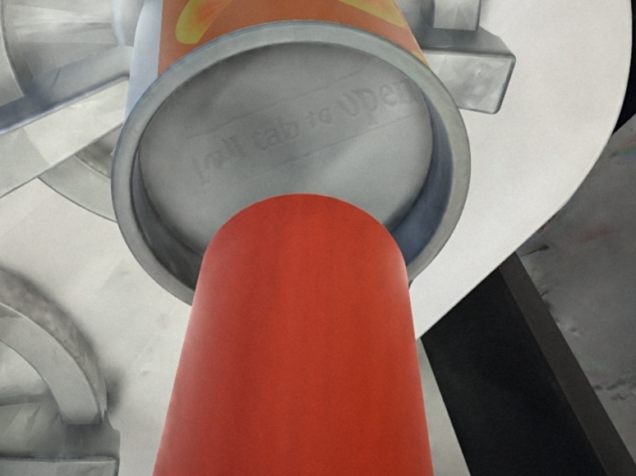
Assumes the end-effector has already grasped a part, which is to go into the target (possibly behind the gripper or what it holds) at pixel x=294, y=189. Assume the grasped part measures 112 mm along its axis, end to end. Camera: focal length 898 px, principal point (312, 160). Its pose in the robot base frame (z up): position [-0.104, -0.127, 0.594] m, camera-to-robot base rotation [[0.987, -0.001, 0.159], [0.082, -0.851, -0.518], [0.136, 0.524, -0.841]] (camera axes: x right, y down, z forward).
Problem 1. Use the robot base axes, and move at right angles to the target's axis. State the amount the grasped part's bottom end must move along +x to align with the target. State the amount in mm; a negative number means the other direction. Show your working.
Move right ≈ 1.6 mm, along [0.97, 0.24, 0.00]
Move farther from the camera ≈ -4.7 mm, along [0.24, -0.97, 0.00]
x: 1.6 × 0.97 + -4.7 × 0.24 = 0.4 mm
Answer: 0.4
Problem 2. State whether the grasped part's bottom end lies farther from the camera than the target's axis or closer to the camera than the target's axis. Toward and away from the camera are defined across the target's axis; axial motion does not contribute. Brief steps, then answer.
Leading end at (303, 277), target at (294, 189)
Gap along the axis ≈ 19.3 mm
Pushed straight in, it lands at (290, 211)
Its miss has a component of 20.7 px farther from the camera
Scale that way ≈ 4.44 px/mm
Offset = 20.7 / 4.44 = 4.7 mm
Answer: farther
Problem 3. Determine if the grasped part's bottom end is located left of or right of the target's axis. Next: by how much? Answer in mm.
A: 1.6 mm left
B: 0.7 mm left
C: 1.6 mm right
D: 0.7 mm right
A
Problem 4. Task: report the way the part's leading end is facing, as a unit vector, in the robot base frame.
[0.16, -0.06, -0.99]
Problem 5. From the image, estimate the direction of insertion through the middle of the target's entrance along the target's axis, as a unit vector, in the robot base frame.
[0.00, 0.00, -1.00]
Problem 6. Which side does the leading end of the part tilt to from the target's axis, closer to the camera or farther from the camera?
farther
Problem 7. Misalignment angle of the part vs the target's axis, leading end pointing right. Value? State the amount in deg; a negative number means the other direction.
8
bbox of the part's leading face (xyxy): [202, 190, 405, 356]
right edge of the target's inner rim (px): (451, 156)
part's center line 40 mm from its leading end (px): (295, 458)
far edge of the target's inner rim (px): (319, 308)
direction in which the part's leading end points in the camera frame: [0.02, -0.47, 0.88]
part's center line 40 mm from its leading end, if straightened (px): (343, 472)
